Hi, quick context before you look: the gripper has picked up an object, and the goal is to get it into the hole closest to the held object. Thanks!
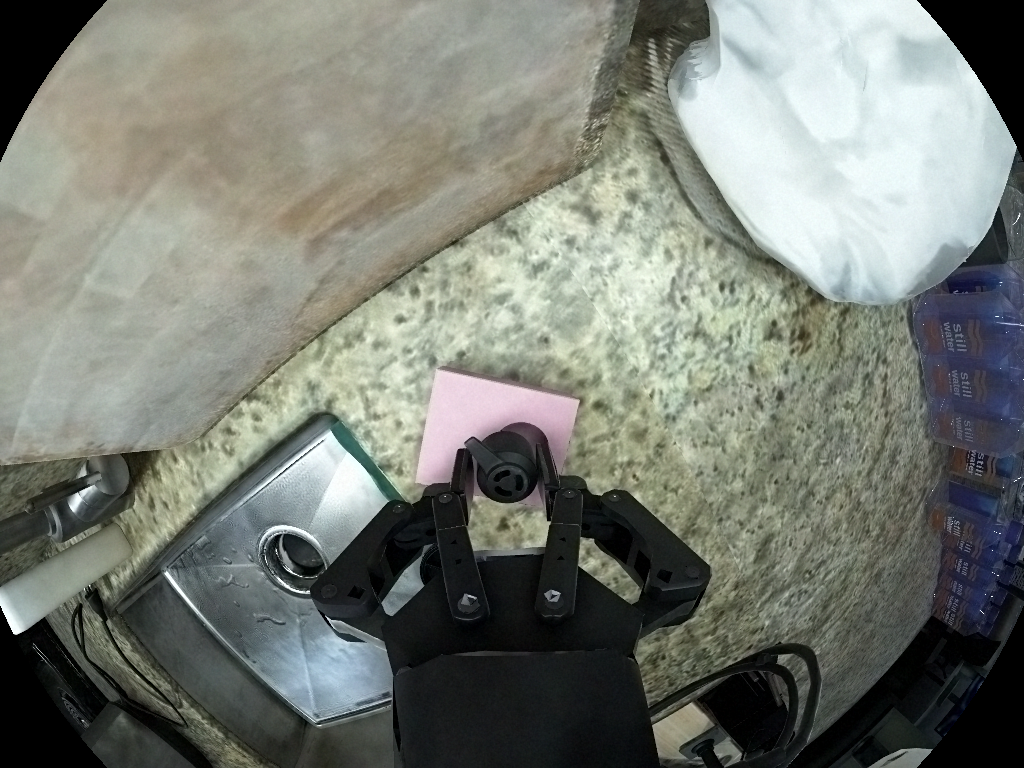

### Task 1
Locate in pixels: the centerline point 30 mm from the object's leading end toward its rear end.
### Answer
(508, 482)
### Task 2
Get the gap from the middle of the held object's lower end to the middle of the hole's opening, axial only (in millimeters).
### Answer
5.7 mm
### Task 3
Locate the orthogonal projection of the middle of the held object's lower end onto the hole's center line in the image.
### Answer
(522, 451)
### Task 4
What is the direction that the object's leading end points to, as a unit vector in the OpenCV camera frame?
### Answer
[-0.08, -0.25, 0.97]
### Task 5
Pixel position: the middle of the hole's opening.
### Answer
(521, 449)
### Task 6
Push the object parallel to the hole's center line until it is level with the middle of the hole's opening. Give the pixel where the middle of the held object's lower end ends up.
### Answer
(504, 453)
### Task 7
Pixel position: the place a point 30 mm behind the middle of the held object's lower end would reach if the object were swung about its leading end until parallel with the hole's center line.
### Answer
(508, 473)
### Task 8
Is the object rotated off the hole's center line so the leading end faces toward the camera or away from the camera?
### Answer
Toward
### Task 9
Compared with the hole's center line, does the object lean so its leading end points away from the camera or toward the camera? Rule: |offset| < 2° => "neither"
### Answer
Toward
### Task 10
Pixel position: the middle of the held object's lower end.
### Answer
(505, 456)
